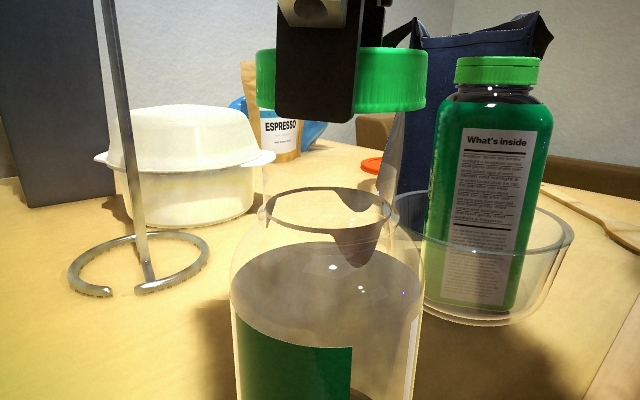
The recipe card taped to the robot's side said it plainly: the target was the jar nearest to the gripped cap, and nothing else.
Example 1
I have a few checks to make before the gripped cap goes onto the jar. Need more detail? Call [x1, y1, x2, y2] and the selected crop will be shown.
[140, 0, 470, 330]
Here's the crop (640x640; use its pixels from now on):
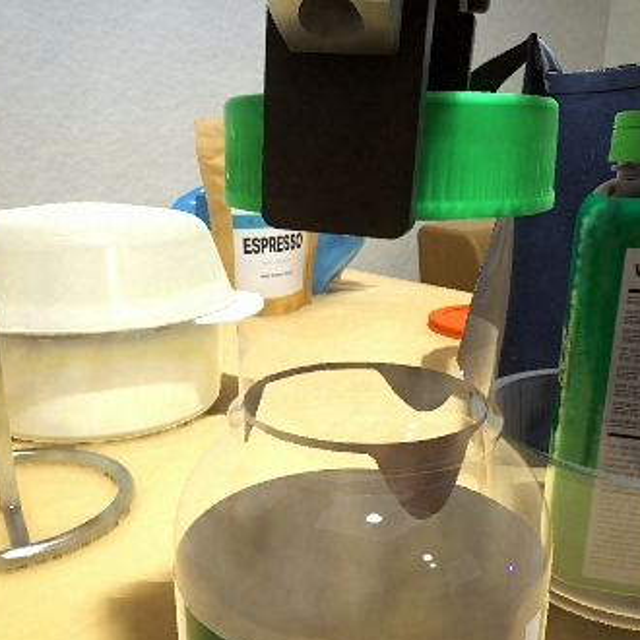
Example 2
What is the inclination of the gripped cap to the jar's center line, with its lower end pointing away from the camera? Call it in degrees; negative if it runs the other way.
1
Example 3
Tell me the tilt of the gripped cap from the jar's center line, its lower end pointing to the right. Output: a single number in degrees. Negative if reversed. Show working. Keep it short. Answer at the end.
Lower end at (387, 202)
10 mm back along its center line: (388, 145)
If it were straight, that would be at (388, 145)
The difference has a component of 0.4 px to the left
At about 5.52 px/mm, that's 0.4 / 5.52 = 0.1 mm
Its back end leans asin(0.1 / 10) = 1° that way, so its lower end points to the right
=> 1
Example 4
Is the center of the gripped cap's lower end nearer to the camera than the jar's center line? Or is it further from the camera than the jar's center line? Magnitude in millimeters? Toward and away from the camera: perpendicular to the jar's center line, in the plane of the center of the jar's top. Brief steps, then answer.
Lower end at (387, 202), jar at (364, 406)
Gap along the axis ≈ 40.4 mm
Pushed straight on, it lands at (380, 406)
Its miss has a component of 0.4 px further from the camera
Scale that way ≈ 1.68 px/mm
Offset = 0.4 / 1.68 = 0.2 mm
=> further, 0.2 mm
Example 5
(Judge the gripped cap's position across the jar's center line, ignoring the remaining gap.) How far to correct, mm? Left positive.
3.3 mm
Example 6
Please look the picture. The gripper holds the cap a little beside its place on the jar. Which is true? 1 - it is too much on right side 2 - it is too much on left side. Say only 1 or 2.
1
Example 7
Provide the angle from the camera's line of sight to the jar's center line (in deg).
70 deg
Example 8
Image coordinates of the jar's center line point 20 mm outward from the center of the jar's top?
(367, 310)
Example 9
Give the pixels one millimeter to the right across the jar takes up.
4.9
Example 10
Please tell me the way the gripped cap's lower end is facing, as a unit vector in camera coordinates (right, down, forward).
[-0.01, 0.94, 0.34]
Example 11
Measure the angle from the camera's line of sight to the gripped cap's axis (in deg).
85 deg
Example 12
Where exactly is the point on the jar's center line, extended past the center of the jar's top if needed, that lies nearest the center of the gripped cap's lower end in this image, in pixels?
(369, 202)
